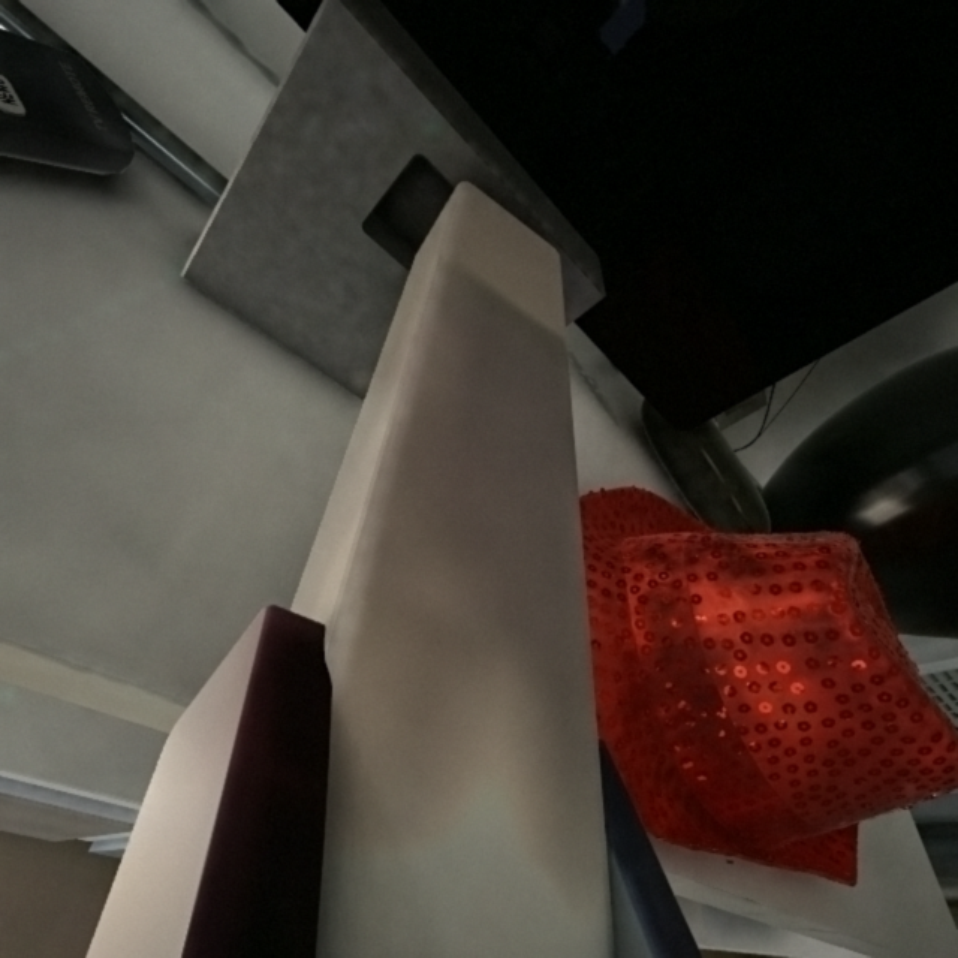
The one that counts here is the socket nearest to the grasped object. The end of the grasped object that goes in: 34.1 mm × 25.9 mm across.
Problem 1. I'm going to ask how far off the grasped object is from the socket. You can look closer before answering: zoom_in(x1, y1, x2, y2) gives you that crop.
zoom_in(160, 60, 710, 610)
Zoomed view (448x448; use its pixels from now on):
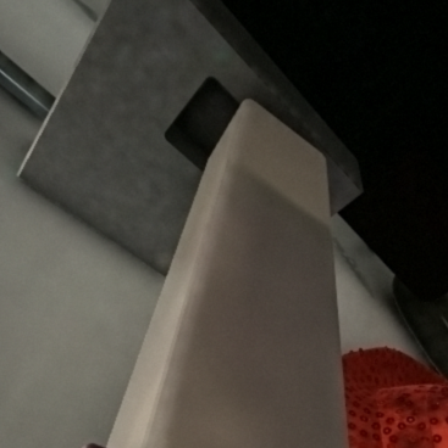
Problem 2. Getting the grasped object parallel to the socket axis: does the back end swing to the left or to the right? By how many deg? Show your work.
Leading end at (267, 157)
50 mm back along its center line: (254, 237)
If it were straight, that would be at (256, 240)
The difference has a component of 2.9 px to the left
At about 3.69 px/mm, that's 2.9 / 3.69 = 0.8 mm
Its back end leans asin(0.8 / 50) = 1° that way, so its leading end points to the right
Final answer: right, 1 degree
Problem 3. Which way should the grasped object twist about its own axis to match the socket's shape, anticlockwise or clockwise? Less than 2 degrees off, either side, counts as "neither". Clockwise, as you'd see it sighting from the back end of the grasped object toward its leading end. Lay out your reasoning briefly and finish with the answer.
Across its leading end, its midline runs from (228, 129) to (303, 183)
Matched to the socket, that would run from (233, 122) to (298, 188)
So it's rolled about 10° anticlockwise
Final answer: clockwise
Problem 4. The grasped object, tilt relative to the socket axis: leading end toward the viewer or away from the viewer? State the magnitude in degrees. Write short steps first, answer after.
Leading end at (267, 157)
50 mm back along its center line: (254, 237)
If it were straight, that would be at (256, 240)
The difference has a component of 3.0 px toward the viewer
At about 3.1 px/mm, that's 3.0 / 3.1 = 1.0 mm
Its back end leans asin(1.0 / 50) = 1° that way, so its leading end points away from the viewer
Final answer: away, 1 degree
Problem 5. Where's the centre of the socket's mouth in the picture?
(225, 145)
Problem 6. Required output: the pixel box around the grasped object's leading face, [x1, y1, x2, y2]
[210, 94, 326, 208]
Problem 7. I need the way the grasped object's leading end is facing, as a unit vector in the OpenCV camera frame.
[0.08, -0.73, 0.67]
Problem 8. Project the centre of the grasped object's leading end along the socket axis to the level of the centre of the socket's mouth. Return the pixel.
(268, 150)
